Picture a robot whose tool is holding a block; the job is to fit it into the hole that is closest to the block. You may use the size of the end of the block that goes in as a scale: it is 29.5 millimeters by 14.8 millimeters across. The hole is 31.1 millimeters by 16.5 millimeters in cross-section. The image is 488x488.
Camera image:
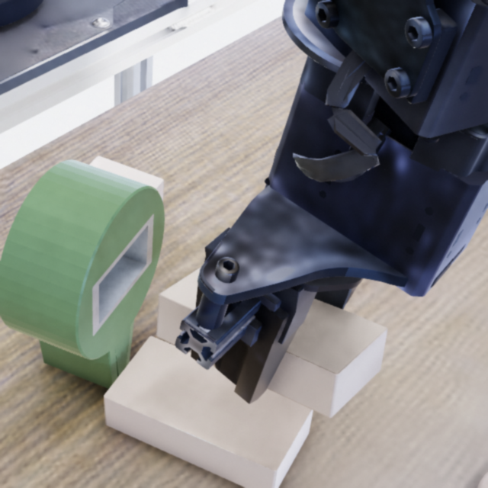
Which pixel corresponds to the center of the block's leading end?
(186, 295)
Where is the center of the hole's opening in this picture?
(124, 273)
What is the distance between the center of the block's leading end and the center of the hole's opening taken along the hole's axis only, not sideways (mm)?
21.1 mm
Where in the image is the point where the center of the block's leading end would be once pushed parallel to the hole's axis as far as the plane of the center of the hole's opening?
(124, 272)
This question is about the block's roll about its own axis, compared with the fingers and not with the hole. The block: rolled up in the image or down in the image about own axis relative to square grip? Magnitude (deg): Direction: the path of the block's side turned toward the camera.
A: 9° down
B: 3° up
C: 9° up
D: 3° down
C
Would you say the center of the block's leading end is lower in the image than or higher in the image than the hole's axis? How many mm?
Higher, 0.3 mm
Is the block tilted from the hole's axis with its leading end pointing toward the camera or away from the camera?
Away
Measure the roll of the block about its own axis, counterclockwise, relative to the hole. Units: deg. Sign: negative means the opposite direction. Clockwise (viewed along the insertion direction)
-10
